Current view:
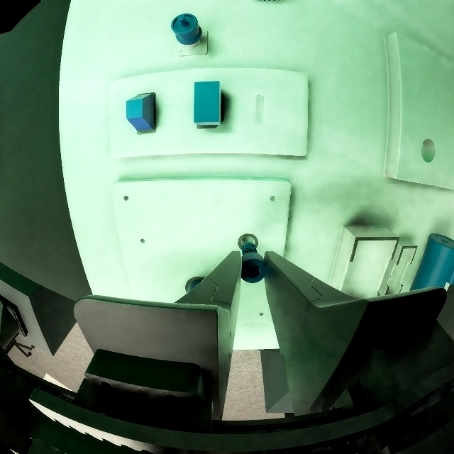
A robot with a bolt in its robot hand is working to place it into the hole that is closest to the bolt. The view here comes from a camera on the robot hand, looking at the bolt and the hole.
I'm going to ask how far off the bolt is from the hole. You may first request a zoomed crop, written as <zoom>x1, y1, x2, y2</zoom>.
<zoom>200, 210, 300, 310</zoom>
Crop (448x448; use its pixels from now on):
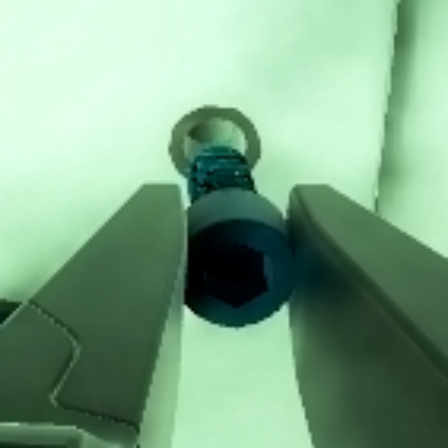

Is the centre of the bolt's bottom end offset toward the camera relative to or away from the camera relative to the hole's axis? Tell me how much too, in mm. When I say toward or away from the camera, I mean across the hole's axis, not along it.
2.2 mm toward

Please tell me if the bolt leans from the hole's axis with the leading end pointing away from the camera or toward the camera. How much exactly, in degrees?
5° away

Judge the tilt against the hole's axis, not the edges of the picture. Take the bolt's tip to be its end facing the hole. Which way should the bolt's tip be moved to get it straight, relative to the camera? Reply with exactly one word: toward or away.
toward

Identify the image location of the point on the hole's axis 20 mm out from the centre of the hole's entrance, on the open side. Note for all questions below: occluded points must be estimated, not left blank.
x=224, y=219

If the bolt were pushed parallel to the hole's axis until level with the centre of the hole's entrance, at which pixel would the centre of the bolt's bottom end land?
x=212, y=133

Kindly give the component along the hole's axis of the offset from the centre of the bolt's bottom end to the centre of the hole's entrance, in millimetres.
12.2

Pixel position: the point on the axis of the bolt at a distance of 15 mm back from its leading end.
x=226, y=223

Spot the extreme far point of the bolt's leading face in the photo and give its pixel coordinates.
x=222, y=203

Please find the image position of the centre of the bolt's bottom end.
x=218, y=174

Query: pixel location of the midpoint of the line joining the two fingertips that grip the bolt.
x=219, y=229

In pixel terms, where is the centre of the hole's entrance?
x=214, y=147
